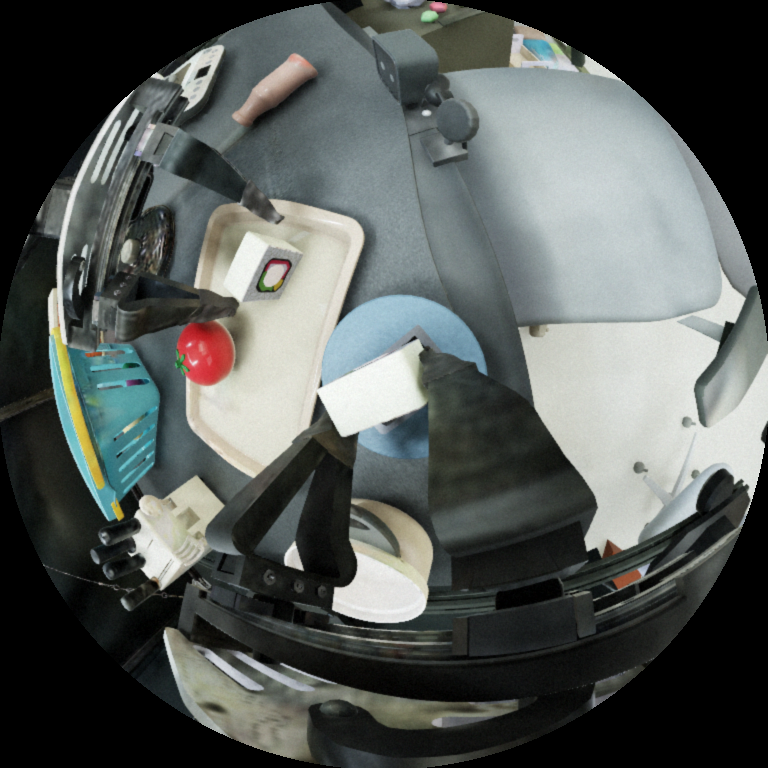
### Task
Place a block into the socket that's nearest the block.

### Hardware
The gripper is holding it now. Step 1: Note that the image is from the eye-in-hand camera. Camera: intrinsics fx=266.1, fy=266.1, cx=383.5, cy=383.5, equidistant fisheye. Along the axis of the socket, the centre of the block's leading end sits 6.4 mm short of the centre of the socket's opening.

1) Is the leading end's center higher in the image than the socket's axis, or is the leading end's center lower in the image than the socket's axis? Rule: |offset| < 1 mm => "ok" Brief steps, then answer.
Leading end at [393, 374], socket at [399, 383]
Gap along the axis ≈ 6.4 mm
Pushed straight in, it lands at [396, 371]
Its miss has a component of 11.8 px toward the top of the picture
Scale that way ≈ 1.98 px/mm
Offset = 11.8 / 1.98 = 6.0 mm
Answer: higher
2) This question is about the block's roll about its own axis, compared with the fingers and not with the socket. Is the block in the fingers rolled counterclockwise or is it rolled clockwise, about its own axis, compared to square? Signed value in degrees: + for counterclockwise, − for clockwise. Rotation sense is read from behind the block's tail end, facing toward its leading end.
-1
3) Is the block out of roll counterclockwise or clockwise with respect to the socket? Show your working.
Across its leading end, its midline runs from [383, 354] to [403, 395]
Matched to the socket, that would run from [379, 357] to [408, 392]
So it's rolled about 15° clockwise
Answer: clockwise
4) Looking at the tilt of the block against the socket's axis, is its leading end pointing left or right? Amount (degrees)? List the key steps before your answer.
Leading end at [393, 374]
30 mm back along its center line: [371, 394]
If it were straight, that would be at [374, 394]
The difference has a component of 3.6 px left
At about 2.66 px/mm, that's 3.6 / 2.66 = 1.4 mm
Its tail end leans asin(1.4 / 30) = 3° that way, so its leading end points right
Answer: right, 3 deg
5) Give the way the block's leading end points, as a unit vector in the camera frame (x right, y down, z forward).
[0.30, -0.27, 0.91]
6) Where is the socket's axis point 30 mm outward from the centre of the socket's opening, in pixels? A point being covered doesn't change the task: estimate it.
[382, 404]
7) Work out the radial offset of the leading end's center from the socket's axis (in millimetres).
6.1 mm
